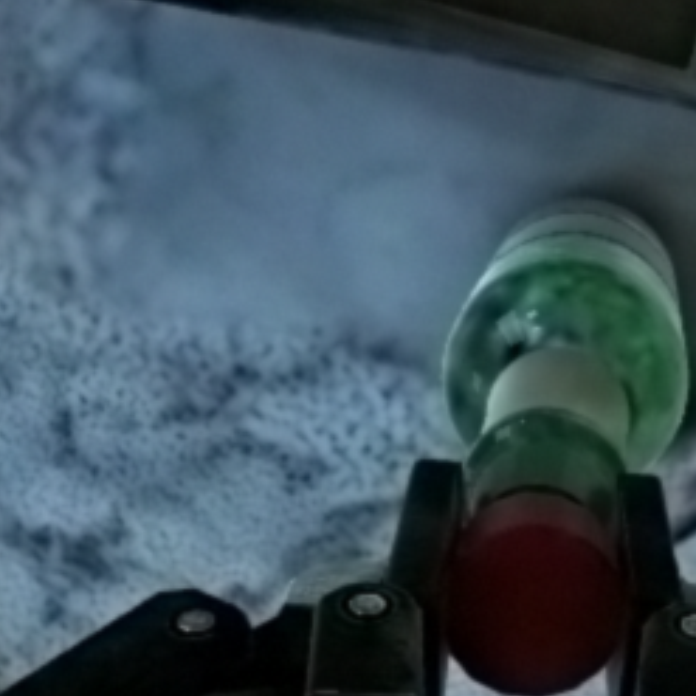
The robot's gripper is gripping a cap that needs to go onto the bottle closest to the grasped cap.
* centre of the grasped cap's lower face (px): (533, 573)
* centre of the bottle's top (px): (536, 545)
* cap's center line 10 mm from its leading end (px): (532, 600)
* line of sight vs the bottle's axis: 23°
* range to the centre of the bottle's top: 17.6 cm
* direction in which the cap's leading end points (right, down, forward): [0.04, -0.26, 0.96]
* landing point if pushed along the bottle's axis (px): (534, 569)
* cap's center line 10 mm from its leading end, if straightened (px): (527, 605)
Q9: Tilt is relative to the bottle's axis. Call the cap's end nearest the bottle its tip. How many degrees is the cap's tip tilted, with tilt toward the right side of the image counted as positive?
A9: -3°
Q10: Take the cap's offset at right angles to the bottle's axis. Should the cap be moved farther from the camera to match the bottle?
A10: No
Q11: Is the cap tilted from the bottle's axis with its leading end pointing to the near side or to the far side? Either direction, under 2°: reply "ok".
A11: far side
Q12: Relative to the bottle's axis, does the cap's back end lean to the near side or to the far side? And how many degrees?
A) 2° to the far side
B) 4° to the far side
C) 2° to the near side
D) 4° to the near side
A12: D
